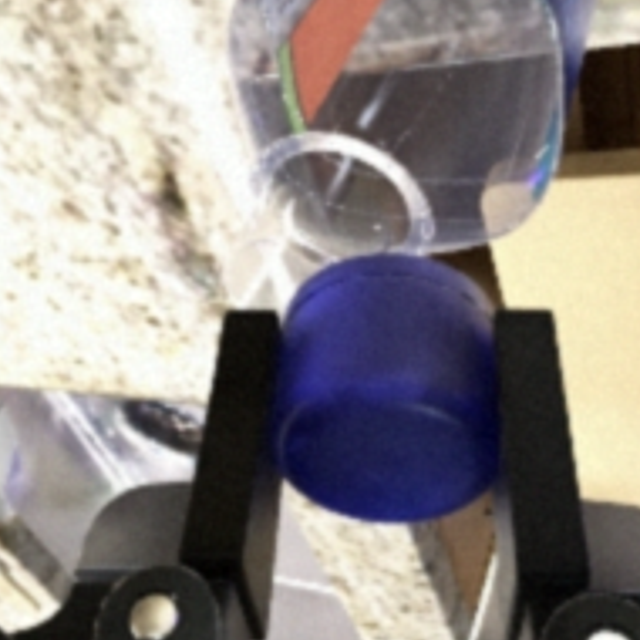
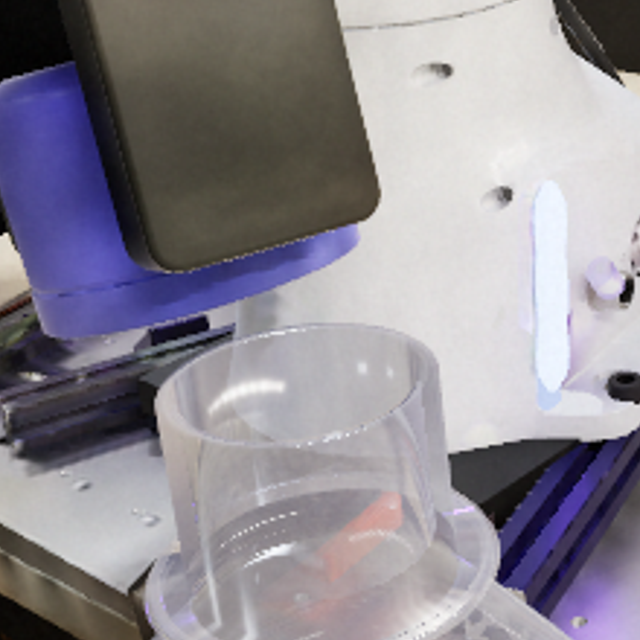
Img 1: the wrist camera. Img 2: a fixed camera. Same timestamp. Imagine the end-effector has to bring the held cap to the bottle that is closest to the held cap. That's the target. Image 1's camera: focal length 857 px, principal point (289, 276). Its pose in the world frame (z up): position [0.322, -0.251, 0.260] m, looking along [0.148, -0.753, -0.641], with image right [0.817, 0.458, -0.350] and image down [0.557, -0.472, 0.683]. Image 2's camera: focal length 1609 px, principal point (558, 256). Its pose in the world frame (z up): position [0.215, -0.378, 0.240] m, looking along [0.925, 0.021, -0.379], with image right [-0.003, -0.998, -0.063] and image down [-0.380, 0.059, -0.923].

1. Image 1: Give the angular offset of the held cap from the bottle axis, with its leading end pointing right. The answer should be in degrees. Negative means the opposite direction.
-13

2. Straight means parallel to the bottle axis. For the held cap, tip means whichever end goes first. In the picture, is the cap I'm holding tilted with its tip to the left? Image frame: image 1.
Yes

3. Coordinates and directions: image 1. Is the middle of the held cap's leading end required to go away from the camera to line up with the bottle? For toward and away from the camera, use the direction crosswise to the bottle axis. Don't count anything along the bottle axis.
Yes

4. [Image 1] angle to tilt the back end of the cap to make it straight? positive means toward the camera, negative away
-8°

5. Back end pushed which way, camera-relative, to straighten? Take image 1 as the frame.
Away from the camera.

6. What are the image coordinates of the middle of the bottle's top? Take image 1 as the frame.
(297, 293)

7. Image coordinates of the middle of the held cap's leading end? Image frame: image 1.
(389, 332)

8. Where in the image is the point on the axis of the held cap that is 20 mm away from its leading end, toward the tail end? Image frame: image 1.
(386, 446)

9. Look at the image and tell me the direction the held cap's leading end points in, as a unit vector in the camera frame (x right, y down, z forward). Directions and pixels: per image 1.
[0.10, -0.67, 0.73]

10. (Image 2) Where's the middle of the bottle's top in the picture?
(298, 382)

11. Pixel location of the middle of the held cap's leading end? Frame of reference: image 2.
(205, 284)

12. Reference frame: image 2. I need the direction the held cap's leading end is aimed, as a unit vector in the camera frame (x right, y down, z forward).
[0.25, 0.95, 0.20]

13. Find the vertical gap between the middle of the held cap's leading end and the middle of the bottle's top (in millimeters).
4.8 mm

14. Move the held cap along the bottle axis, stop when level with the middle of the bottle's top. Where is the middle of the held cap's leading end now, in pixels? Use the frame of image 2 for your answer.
(212, 329)

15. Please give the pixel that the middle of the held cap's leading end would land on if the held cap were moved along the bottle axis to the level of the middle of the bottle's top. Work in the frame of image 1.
(398, 309)

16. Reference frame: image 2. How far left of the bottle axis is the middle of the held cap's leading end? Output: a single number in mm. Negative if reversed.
7.0
